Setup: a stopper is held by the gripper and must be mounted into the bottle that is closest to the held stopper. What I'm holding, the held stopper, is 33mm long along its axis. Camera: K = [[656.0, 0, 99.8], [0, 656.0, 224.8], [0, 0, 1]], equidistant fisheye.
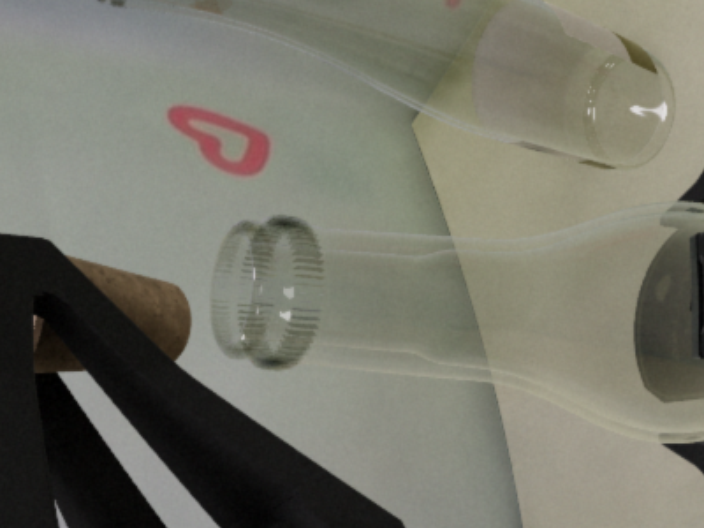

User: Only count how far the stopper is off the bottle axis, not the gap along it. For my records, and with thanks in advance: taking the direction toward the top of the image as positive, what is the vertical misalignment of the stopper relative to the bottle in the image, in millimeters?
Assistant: -8.4 mm
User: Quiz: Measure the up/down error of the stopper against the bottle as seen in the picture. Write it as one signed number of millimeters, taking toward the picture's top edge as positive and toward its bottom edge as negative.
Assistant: -8.4 mm
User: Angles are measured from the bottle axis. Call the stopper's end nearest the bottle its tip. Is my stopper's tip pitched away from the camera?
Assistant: Yes.
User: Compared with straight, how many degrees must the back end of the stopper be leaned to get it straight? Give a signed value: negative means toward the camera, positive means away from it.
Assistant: +21°
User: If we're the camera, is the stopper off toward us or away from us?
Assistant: away from us
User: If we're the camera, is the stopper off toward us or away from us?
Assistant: away from us
